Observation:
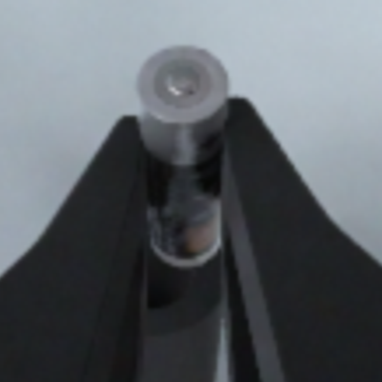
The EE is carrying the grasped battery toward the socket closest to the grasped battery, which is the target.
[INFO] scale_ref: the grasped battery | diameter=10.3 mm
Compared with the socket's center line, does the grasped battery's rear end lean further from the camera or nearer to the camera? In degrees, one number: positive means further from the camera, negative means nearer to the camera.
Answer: -17

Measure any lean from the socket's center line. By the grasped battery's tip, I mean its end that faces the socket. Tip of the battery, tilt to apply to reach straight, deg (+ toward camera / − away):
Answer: 17°

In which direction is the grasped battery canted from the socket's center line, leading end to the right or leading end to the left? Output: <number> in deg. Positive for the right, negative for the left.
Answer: 2

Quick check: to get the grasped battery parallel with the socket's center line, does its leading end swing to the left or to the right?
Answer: Left

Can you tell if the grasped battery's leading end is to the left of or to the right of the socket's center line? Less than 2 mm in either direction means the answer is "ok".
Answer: Right
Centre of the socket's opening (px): [145, 270]
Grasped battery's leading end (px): [185, 237]
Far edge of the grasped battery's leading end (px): [186, 206]
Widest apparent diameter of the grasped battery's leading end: 70 px
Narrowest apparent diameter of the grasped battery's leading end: 62 px
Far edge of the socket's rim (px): [147, 234]
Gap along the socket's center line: 8.3 mm
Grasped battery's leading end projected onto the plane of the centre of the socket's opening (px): [183, 270]
